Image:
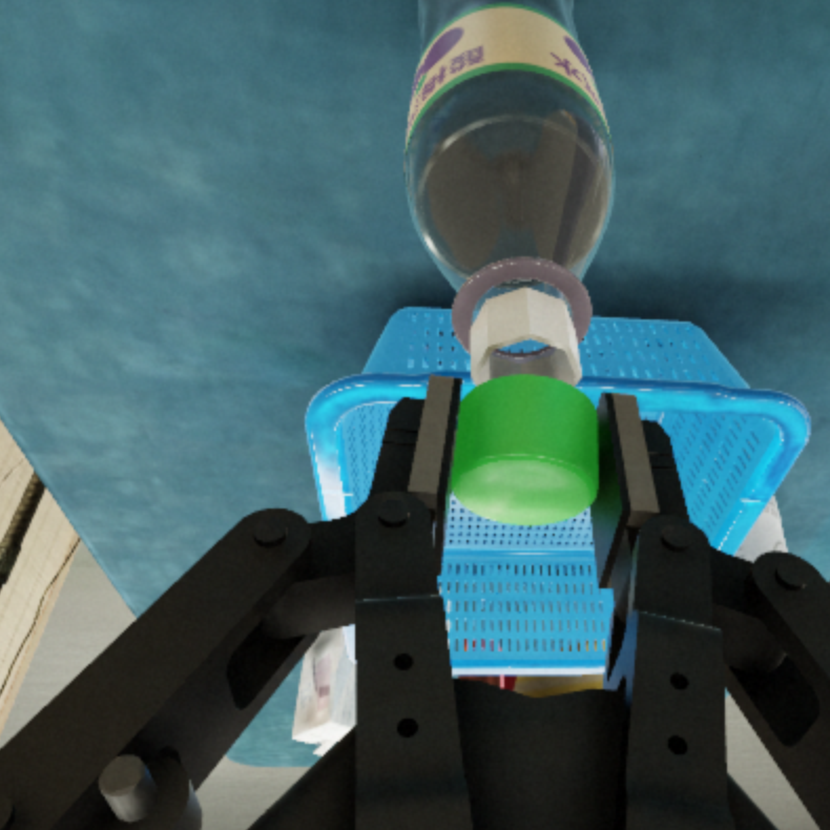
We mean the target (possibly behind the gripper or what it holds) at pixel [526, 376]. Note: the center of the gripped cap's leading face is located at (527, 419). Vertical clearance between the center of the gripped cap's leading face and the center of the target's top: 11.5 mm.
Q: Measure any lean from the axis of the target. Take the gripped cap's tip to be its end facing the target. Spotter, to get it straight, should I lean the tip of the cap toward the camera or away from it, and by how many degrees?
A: Away from the camera, 6°
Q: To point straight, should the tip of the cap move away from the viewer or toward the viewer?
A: away
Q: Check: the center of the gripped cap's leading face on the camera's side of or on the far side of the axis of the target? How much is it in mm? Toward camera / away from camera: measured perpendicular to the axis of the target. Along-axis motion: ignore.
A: 1.7 mm to the far side
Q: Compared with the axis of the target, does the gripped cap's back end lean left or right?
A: left
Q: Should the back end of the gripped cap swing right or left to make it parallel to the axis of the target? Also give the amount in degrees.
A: 6° right
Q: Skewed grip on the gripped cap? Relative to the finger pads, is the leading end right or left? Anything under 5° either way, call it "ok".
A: ok
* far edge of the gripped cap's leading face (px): (531, 457)
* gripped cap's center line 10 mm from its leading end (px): (525, 457)
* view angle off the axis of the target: 44°
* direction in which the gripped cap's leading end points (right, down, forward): [0.05, -0.85, 0.52]
